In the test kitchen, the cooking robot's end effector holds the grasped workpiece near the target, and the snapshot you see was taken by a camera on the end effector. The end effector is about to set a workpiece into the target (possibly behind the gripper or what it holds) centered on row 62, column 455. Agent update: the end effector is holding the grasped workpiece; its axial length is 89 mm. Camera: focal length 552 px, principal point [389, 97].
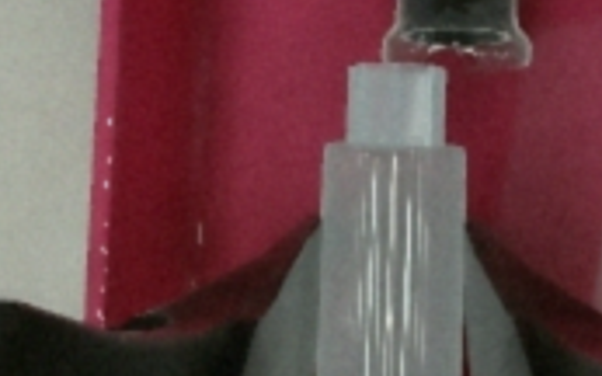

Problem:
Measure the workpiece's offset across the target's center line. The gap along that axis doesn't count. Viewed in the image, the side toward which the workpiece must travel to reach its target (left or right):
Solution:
Right

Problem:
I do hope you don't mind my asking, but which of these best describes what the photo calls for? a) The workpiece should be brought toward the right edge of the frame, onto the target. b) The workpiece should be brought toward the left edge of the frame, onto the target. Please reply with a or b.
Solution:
a
